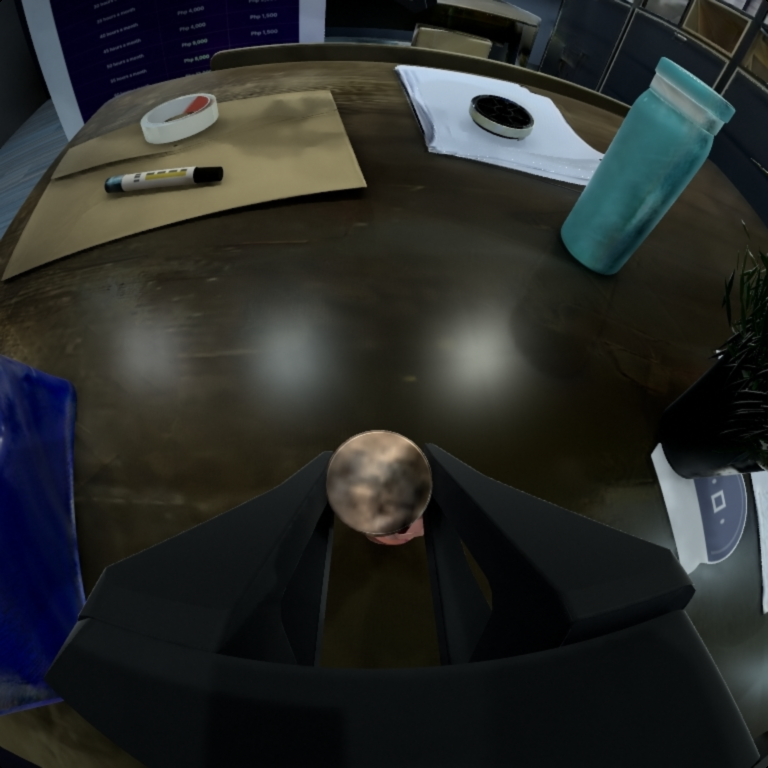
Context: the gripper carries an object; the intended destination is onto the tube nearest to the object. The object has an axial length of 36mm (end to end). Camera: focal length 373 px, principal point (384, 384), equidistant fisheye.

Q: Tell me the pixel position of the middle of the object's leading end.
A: (378, 498)
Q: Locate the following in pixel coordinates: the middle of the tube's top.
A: (406, 509)
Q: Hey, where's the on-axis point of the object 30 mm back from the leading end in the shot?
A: (378, 484)
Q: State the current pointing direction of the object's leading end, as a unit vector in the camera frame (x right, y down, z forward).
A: [-0.02, 0.41, 0.91]
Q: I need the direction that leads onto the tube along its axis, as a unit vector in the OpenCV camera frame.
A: [-0.11, 0.40, 0.91]
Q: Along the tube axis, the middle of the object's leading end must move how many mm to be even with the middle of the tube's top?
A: Unclear when looking along the axis: probably 0 to 8 mm. A look from the side would help.
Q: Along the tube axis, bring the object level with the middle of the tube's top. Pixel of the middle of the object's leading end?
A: (377, 499)
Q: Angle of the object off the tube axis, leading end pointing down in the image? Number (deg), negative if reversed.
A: 0
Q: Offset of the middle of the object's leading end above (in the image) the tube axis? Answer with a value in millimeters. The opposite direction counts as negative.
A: 3.5
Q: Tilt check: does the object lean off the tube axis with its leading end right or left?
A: right
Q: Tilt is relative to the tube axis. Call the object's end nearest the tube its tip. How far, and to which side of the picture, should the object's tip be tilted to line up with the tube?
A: 5° to the left
